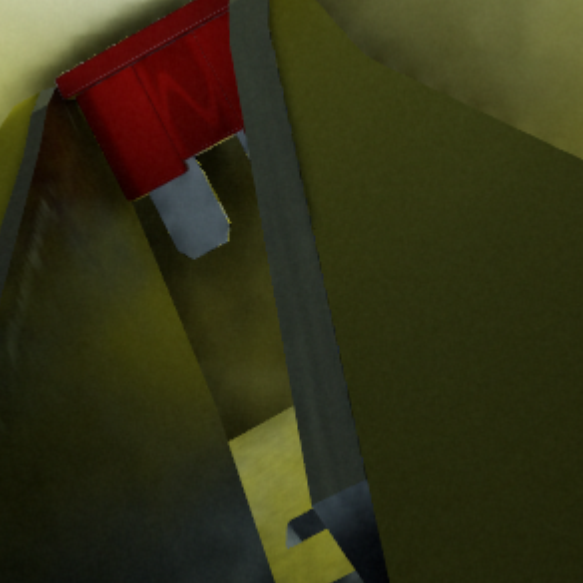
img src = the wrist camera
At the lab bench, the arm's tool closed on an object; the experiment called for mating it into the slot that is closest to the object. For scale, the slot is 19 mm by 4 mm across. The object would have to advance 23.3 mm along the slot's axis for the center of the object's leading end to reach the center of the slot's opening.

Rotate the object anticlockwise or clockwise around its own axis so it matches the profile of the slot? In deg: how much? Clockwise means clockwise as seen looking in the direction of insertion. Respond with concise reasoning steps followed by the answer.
Across its leading end, its midline runs from (186, 263) to (330, 187)
Matched to the slot, that would run from (187, 263) to (330, 188)
So it's rolled about 1° anticlockwise
=> Clockwise, 1 degree

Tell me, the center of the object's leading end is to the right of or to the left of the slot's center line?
Right

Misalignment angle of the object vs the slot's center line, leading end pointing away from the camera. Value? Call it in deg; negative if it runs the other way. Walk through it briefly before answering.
If it were straight, the object would be seen about 72° from end-on
It's seen about 89° from end-on
Its rear end leans 89 - 72 = 17° further from the camera, so its leading end points nearer to the camera
=> -17

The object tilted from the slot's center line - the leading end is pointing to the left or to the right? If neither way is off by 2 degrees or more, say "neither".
Left

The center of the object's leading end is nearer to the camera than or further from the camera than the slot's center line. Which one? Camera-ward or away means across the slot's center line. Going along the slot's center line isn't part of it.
Further

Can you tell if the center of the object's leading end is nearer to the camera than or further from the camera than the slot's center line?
Further

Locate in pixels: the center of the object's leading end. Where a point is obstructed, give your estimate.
(258, 226)

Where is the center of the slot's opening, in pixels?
(380, 485)

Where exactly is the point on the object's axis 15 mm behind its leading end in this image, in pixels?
(177, 71)

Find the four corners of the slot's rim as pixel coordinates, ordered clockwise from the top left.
(286, 522), (474, 421), (479, 447), (286, 550)

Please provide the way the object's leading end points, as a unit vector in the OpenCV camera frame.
[0.46, 0.88, -0.14]

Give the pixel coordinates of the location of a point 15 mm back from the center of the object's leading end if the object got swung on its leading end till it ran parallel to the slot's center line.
(159, 85)

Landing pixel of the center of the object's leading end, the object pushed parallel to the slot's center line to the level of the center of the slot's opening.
(402, 433)
